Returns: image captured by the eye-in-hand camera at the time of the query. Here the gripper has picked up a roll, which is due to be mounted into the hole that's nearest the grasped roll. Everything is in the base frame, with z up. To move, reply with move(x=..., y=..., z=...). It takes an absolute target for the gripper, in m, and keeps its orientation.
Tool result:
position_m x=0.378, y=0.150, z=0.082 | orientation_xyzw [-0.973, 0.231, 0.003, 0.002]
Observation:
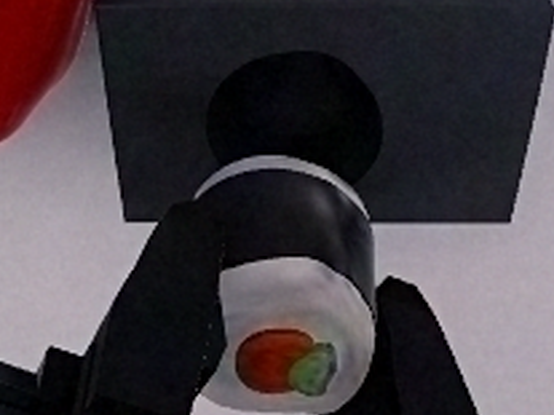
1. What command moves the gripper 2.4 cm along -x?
move(x=0.354, y=0.150, z=0.082)
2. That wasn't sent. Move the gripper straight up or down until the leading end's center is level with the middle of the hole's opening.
move(x=0.378, y=0.150, z=0.055)
